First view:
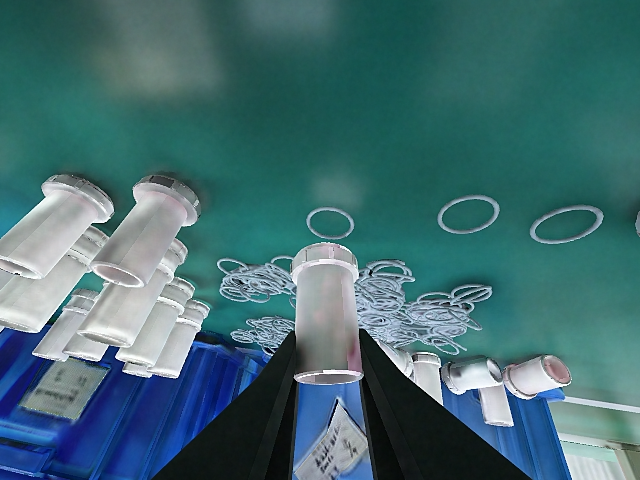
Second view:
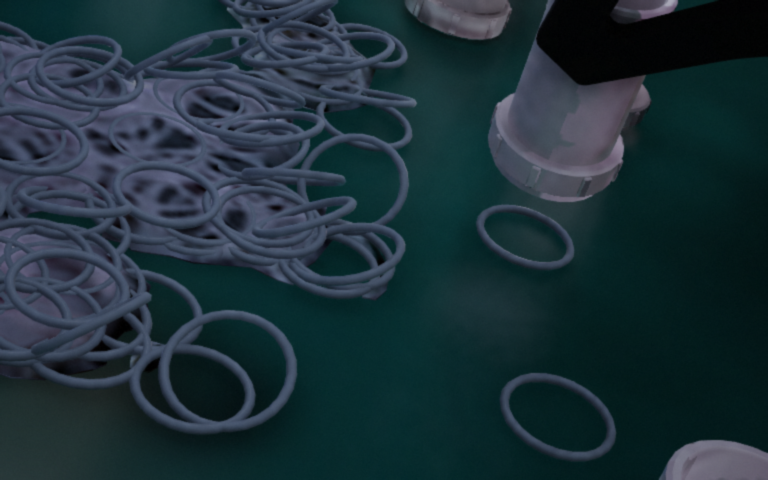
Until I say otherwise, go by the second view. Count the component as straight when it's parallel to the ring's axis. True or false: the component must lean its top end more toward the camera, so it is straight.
False

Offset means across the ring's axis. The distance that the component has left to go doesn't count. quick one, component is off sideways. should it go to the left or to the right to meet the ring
to the right

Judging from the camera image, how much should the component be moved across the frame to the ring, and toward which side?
1.7 mm toward the right

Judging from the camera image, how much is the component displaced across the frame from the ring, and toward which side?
1.7 mm toward the left
